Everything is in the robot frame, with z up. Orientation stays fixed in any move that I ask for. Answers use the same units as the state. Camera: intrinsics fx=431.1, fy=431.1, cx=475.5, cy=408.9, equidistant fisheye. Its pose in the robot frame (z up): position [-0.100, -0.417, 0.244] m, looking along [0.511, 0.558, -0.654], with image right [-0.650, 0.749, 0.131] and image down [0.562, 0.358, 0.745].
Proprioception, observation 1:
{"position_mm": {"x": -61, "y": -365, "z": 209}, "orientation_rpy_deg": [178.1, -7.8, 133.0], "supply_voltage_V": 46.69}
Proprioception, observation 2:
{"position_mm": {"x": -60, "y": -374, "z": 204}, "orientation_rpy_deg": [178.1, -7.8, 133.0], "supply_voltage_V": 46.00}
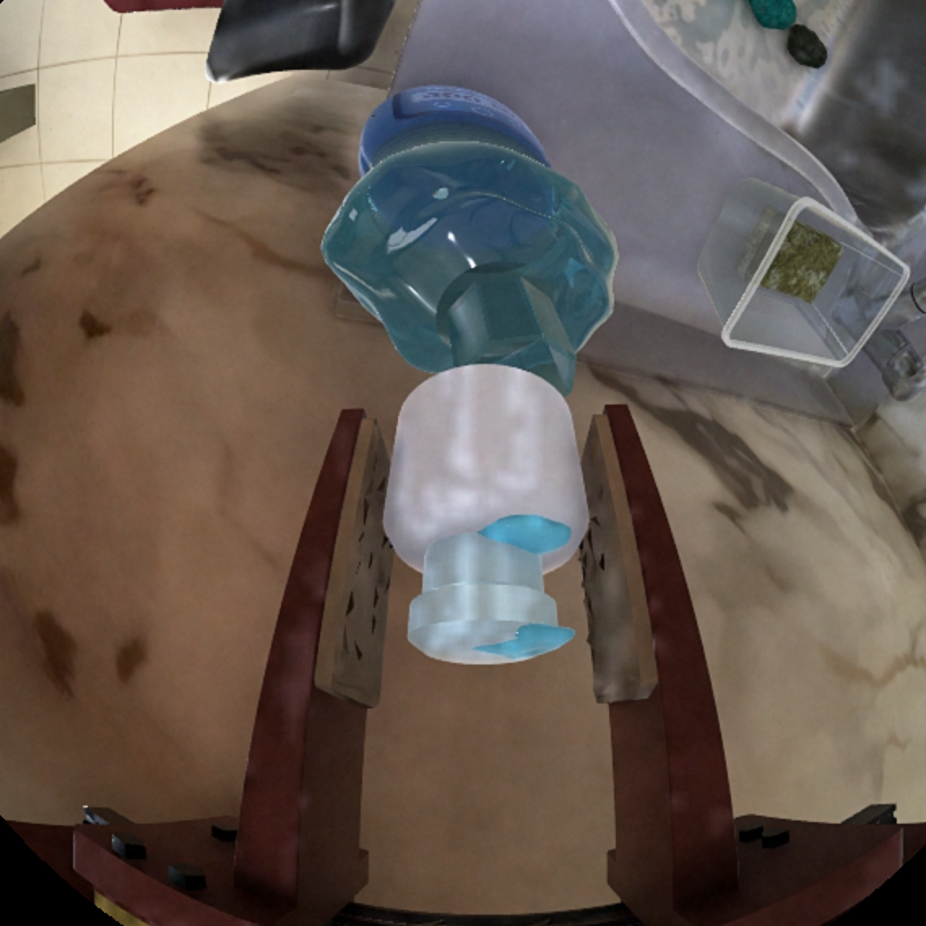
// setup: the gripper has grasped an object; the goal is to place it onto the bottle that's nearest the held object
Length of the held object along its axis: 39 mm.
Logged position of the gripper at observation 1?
{"x": -61, "y": -365, "z": 209}

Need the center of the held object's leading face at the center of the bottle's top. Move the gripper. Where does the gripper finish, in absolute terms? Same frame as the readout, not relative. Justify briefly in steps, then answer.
Now at {"x": -60, "y": -374, "z": 204}
Move by {"x": -5, "y": 7, "z": -12}
x: -60 - 5 = -65
y: -374 + 7 = -367
z: 204 - 12 = 192
Answer: {"x": -65, "y": -367, "z": 192}
